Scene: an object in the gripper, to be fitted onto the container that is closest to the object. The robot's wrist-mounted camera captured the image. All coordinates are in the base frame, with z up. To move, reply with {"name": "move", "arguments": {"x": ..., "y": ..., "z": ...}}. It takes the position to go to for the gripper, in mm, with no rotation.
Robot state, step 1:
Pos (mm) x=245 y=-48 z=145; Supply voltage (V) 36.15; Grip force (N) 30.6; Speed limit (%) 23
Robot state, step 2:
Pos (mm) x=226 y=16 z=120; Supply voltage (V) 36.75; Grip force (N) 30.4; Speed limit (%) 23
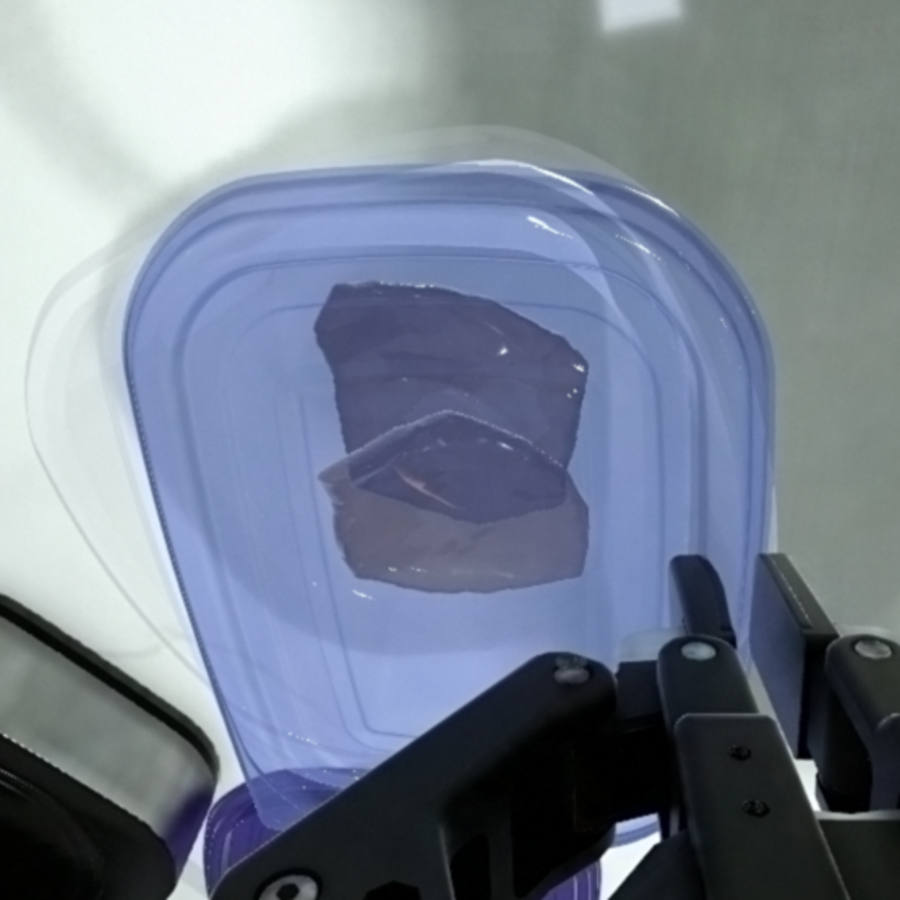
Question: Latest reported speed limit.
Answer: 23%
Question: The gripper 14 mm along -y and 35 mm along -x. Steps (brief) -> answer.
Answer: Now at x=226 y=16 z=120
Move by x=-35 y=-14 z=0
x: 226 - 35 = 191
y: 16 - 14 = 2
z: 120 + 0 = 120
Answer: {"name": "move", "arguments": {"x": 191, "y": 2, "z": 120}}
